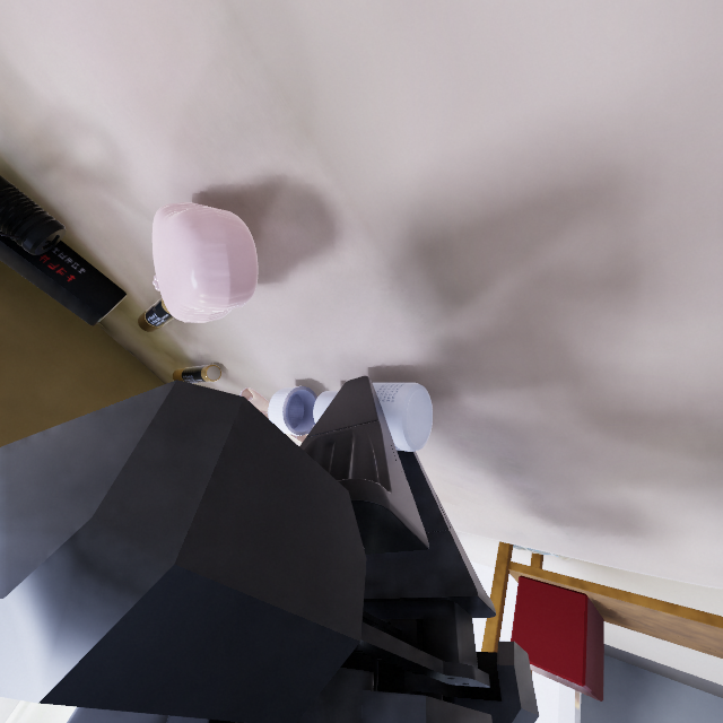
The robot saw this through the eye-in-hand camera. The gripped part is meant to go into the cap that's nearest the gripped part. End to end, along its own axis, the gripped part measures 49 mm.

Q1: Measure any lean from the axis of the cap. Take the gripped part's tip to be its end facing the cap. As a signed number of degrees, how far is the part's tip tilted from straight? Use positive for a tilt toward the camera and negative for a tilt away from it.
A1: +4°

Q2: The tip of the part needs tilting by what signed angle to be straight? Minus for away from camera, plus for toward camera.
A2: -4°

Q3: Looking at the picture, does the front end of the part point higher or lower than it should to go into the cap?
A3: higher

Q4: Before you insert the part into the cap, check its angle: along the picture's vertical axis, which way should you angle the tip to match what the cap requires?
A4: Down
